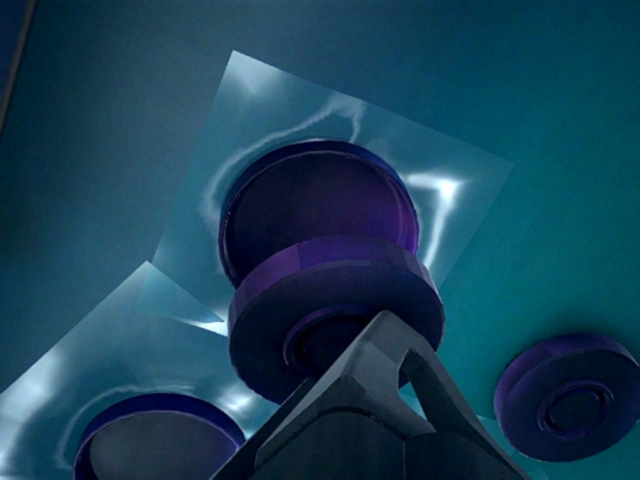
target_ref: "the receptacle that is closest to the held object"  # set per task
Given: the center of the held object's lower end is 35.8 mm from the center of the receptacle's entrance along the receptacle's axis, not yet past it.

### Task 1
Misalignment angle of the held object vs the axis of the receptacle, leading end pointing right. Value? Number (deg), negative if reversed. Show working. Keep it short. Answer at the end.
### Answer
Leading end at (331, 310)
10 mm back along its center line: (338, 338)
If it were straight, that would be at (336, 333)
The difference has a component of 1.3 px right
At about 3.97 px/mm, that's 1.3 / 3.97 = 0.3 mm
Its back end leans asin(0.3 / 10) = 2° that way, so its leading end points left
Answer: -2

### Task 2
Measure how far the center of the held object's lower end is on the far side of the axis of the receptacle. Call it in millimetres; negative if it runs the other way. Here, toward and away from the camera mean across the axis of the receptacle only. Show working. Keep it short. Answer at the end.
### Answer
Leading end at (331, 310), receptacle at (319, 244)
Gap along the axis ≈ 35.8 mm
Pushed straight in, it lands at (320, 244)
Its miss has a component of 0.3 px towards the camera
Scale that way ≈ 2.83 px/mm
Offset = 0.3 / 2.83 = 0.1 mm
Answer: -0.1

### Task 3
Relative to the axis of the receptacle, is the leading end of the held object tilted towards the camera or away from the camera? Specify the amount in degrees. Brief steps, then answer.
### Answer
Leading end at (331, 310)
10 mm back along its center line: (338, 338)
If it were straight, that would be at (336, 333)
The difference has a component of 6.0 px away from the camera
At about 3.18 px/mm, that's 6.0 / 3.18 = 1.9 mm
Its back end leans asin(1.9 / 10) = 11° that way, so its leading end points towards the camera
Answer: towards, 11°
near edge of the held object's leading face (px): (318, 233)
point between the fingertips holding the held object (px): (365, 360)
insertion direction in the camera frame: [-0.09, -0.49, 0.87]
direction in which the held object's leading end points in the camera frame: [-0.15, -0.64, 0.76]
